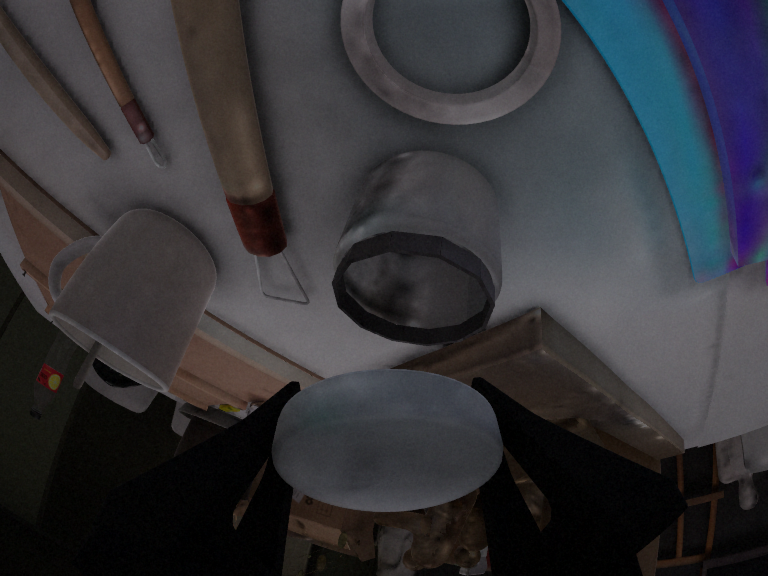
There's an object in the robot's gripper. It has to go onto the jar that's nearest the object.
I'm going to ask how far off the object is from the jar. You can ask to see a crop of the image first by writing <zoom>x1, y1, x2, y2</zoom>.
<zoom>260, 170, 620, 530</zoom>
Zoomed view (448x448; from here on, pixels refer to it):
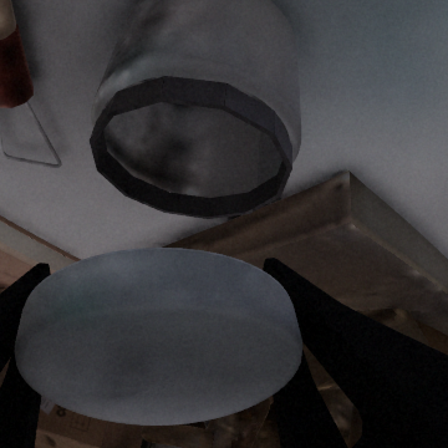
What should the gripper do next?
Swing the object's rear end 10° left and 22° away from the camera, pivoting on its leading end. Shift the object 0.6 mm left and 2.3 mm towards the camera. Then guide it straight on.
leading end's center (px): (158, 339)
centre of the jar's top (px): (188, 169)
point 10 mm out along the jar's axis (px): (182, 202)
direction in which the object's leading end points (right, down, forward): [-0.01, -0.54, 0.84]
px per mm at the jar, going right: 3.8
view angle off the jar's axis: 56°
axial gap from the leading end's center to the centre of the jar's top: 44.6 mm
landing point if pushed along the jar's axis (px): (189, 174)
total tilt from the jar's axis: 24°
